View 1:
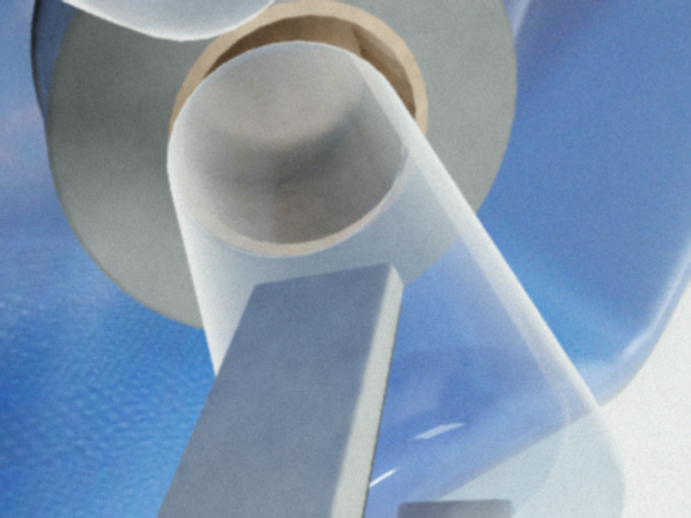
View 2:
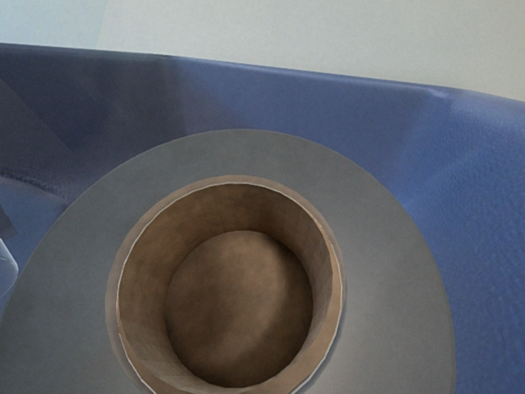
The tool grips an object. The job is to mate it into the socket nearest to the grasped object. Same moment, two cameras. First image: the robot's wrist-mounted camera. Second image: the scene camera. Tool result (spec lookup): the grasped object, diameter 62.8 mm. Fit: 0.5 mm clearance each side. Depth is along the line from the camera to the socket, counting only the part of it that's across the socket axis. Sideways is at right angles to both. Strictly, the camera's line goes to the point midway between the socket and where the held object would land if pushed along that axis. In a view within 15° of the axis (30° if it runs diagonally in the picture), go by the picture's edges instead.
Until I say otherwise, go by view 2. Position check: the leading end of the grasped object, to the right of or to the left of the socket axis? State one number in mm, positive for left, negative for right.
-0.1
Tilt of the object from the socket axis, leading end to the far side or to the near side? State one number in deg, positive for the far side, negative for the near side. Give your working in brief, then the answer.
Leading end at [232, 275]
30 mm back along its center line: [217, 238]
If it were straight, that would be at [212, 221]
The difference has a component of 16.7 px to the near side
At about 4.89 px/mm, that's 16.7 / 4.89 = 3.4 mm
Its rear end leans asin(3.4 / 30) = 7° that way, so its leading end points to the far side
Answer: +7
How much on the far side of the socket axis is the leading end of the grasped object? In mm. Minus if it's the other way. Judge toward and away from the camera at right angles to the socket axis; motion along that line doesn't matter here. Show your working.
View 2: leading end at [232, 275], socket at [227, 263]
View 1: leading end at [291, 158], socket at [305, 138]
Let g be the gap along the axis, d the offset away from view 2's camera, and s the offset to the right in view 2
s ≈ 0.1 mm
In view 2 it looks -3.7 mm out along the axis: 0.38 g + 0.92 d = -3.7
In view 1 it looks 1.7 mm out along the axis: 0.48 g + 0.13 d + 0.86 s = 1.7
Solving: g = 5.0 mm, d = -6.1 mm
Answer: -6.1
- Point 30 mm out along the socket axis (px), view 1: [344, 186]
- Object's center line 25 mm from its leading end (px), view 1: [312, 206]
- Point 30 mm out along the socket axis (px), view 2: [207, 210]
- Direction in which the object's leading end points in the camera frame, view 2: [-0.02, 0.49, 0.87]
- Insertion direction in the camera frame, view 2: [0.02, 0.58, 0.81]
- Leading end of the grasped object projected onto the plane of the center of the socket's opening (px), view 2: [234, 281]
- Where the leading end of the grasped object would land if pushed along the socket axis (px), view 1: [285, 150]
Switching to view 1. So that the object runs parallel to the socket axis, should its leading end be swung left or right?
Left
